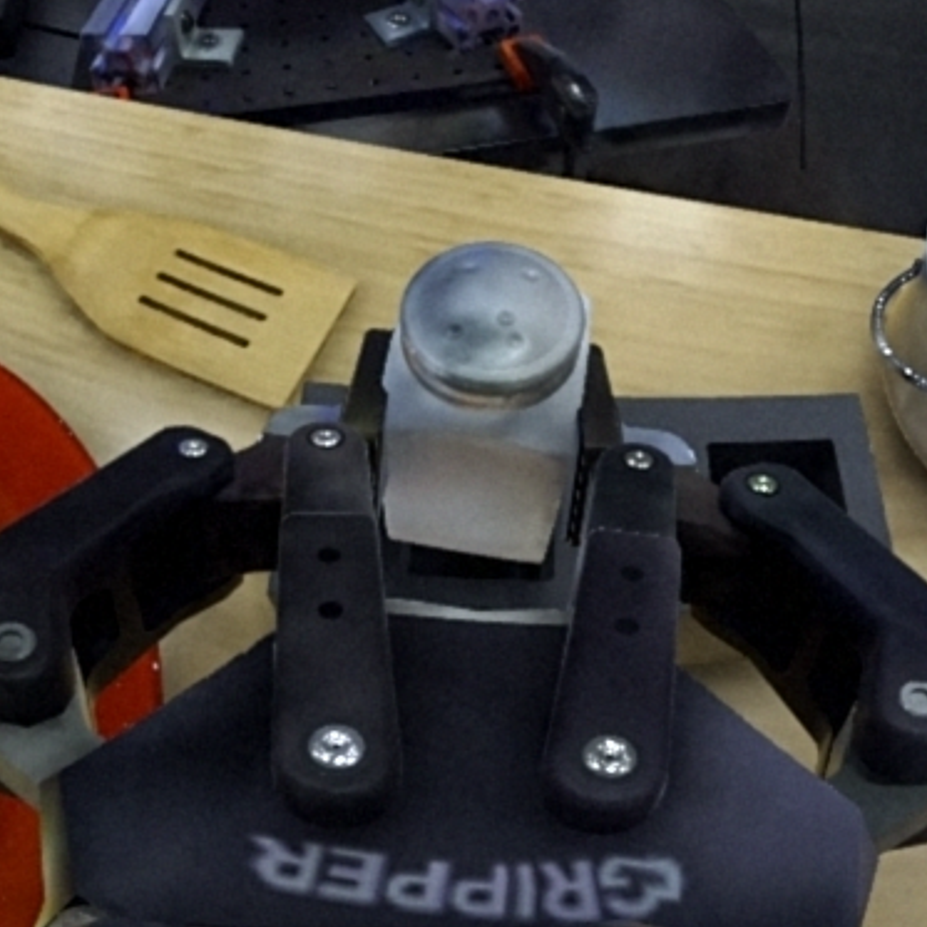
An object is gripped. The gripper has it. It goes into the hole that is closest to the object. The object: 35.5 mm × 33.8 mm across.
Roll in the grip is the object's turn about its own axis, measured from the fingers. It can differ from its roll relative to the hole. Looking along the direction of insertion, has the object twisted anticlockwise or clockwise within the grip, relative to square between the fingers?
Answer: clockwise

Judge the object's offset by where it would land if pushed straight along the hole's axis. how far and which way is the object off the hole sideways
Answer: 0.9 mm left

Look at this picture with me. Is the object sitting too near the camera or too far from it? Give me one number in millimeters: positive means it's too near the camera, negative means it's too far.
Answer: -2.5 mm

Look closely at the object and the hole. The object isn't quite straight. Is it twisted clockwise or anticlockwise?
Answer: clockwise
